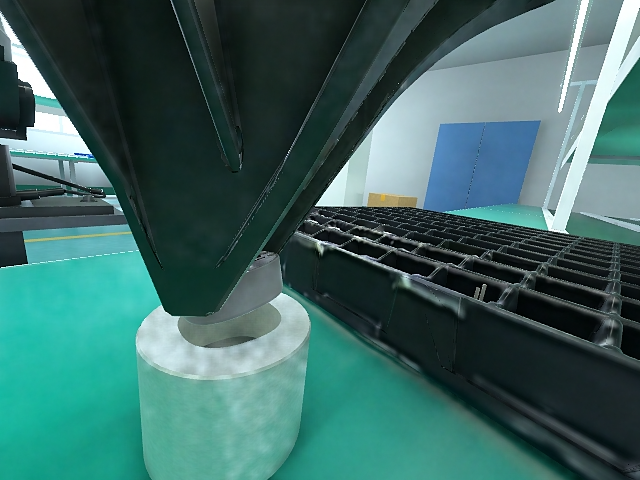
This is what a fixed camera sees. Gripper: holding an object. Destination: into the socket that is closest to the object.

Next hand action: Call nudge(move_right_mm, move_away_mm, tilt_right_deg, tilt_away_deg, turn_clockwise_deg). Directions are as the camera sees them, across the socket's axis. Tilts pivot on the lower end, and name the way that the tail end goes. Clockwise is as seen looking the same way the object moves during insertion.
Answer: nudge(-0.8, 3.9, 14, -7, 0)
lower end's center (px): (235, 301)
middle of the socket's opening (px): (232, 317)
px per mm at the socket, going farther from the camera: 1.8
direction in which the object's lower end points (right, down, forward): [0.17, 0.97, 0.19]
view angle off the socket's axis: 59 degrees
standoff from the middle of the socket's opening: 7.4 mm
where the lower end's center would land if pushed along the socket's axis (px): (234, 324)
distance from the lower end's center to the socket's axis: 4.0 mm
